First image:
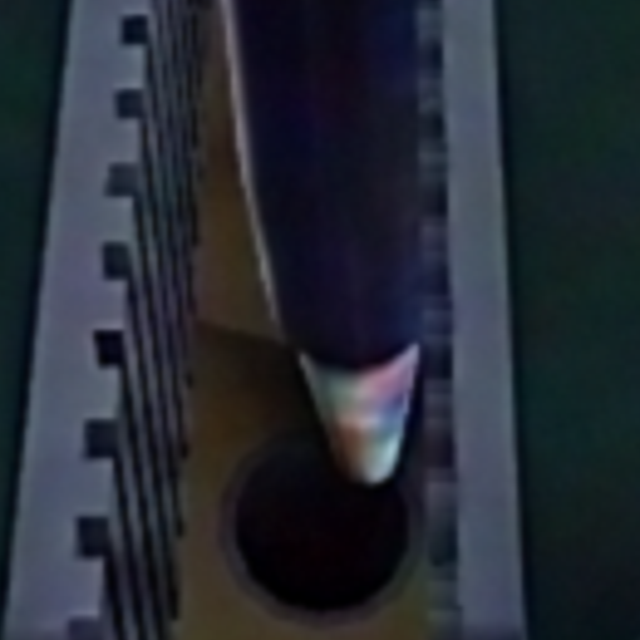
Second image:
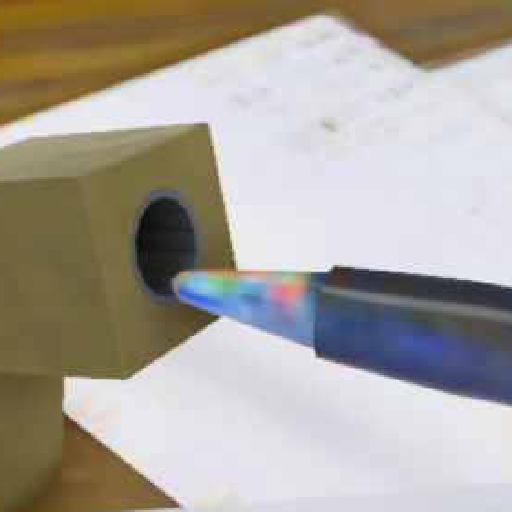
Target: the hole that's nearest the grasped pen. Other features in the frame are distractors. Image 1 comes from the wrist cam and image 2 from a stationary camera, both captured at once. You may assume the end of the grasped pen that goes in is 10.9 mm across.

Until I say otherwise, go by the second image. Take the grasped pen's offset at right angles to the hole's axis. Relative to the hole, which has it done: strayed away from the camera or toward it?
toward

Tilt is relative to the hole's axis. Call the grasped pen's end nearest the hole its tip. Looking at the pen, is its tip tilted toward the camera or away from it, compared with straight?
toward

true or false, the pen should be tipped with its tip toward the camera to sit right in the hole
false

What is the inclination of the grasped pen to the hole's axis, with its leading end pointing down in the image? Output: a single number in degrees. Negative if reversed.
-10

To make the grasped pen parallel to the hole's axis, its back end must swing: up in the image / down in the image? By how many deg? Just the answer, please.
Up, 10 degrees
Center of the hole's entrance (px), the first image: (321, 524)
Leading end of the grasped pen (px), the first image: (368, 475)
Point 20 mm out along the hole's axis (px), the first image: (346, 421)
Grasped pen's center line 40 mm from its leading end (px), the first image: (336, 64)
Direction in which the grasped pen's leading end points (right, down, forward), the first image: [0.06, 0.72, 0.69]
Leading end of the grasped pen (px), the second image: (171, 282)
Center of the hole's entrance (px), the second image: (166, 246)
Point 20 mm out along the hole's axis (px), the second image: (318, 244)
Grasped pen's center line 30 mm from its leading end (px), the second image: (434, 331)
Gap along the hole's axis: 1.4 mm
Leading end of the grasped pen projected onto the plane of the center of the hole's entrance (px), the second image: (161, 282)
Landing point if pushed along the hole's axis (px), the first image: (366, 482)
